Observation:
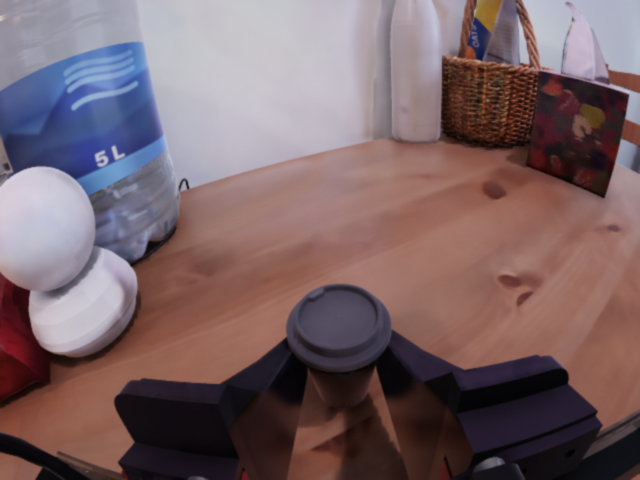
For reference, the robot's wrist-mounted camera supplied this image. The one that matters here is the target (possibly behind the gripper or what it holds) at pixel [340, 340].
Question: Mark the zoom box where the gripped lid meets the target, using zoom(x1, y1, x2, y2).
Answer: zoom(300, 260, 470, 430)
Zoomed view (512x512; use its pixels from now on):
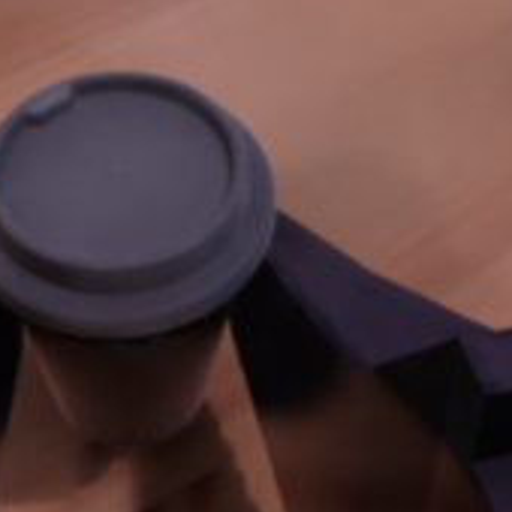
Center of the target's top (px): (122,243)
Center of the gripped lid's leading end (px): (116,205)
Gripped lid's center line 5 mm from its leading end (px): (115,177)
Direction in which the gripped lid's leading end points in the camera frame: [0.08, 0.81, 0.58]
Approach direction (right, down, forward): [0.09, 0.82, 0.57]
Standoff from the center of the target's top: 11.6 mm

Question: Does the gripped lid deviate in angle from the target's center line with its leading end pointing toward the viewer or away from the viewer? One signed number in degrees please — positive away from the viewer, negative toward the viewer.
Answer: 1

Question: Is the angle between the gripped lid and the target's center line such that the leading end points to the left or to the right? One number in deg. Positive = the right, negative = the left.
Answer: 0

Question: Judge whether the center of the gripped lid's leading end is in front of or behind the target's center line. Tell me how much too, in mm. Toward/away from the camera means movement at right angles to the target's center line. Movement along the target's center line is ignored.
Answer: In front, 3.1 mm
